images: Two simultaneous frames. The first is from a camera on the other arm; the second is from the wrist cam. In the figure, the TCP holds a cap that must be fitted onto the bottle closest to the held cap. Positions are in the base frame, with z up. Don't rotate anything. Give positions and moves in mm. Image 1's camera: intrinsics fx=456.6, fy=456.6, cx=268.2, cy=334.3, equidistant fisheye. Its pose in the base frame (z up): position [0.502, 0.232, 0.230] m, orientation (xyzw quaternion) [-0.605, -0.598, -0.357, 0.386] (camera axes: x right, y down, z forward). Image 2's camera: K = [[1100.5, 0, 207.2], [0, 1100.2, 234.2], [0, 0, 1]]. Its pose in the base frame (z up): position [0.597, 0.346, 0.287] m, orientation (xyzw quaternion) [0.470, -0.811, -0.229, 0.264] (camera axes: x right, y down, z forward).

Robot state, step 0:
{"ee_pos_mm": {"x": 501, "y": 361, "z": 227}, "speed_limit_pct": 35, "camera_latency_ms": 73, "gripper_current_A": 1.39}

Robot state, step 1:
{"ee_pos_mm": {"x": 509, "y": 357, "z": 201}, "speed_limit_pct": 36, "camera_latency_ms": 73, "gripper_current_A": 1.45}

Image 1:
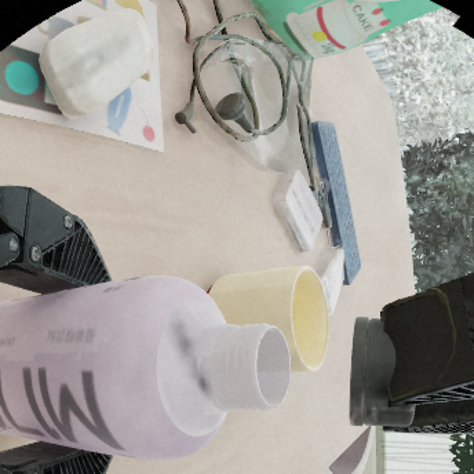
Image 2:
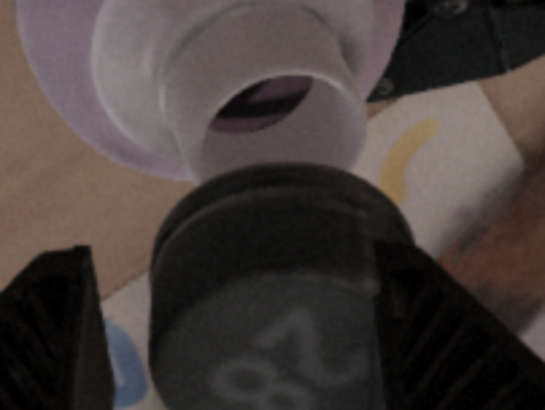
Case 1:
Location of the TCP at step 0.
{"x": 501, "y": 361, "z": 227}
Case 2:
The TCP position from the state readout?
{"x": 509, "y": 357, "z": 201}
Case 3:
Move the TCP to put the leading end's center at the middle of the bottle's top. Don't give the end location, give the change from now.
{"x": -2, "y": -6, "z": -22}
